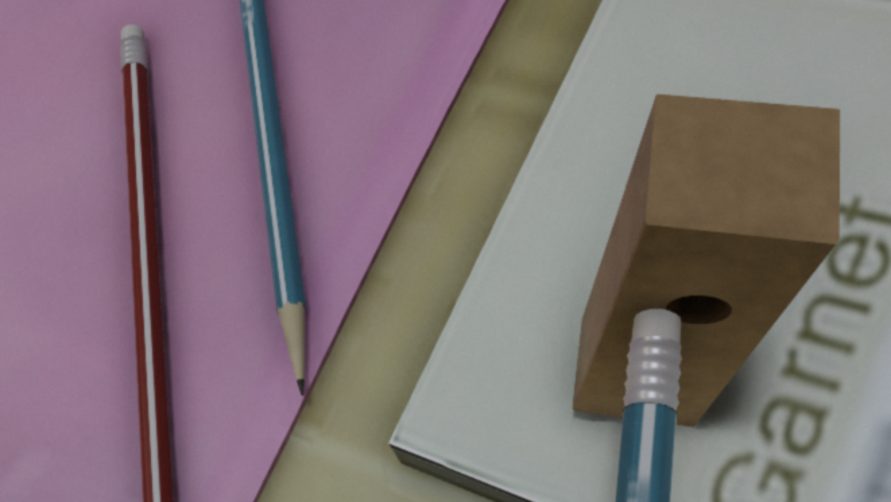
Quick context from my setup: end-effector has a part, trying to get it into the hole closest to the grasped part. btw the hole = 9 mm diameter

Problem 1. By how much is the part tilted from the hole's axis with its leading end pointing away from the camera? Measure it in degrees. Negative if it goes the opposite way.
0

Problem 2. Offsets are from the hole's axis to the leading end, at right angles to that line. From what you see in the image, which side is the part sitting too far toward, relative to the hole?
The left

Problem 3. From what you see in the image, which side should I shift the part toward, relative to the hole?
The right

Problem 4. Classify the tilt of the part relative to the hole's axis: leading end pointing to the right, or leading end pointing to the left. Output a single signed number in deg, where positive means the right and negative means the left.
0

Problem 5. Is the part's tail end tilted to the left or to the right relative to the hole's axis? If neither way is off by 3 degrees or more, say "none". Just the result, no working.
none

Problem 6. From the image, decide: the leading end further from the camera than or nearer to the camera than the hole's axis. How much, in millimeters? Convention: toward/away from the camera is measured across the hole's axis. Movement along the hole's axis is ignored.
1 mm further

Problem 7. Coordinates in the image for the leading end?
[657, 315]

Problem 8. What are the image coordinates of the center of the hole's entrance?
[698, 310]

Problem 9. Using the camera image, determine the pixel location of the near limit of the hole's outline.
[699, 295]

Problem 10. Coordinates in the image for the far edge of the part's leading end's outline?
[657, 326]

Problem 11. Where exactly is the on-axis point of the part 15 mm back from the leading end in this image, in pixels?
[649, 410]

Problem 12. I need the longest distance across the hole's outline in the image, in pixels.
66

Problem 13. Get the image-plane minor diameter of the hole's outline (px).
29

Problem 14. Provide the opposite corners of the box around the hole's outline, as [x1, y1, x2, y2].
[665, 295, 731, 324]

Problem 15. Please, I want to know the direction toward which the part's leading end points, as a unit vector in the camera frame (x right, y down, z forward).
[0.19, -0.93, 0.33]

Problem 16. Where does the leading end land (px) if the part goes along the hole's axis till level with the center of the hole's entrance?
[657, 313]
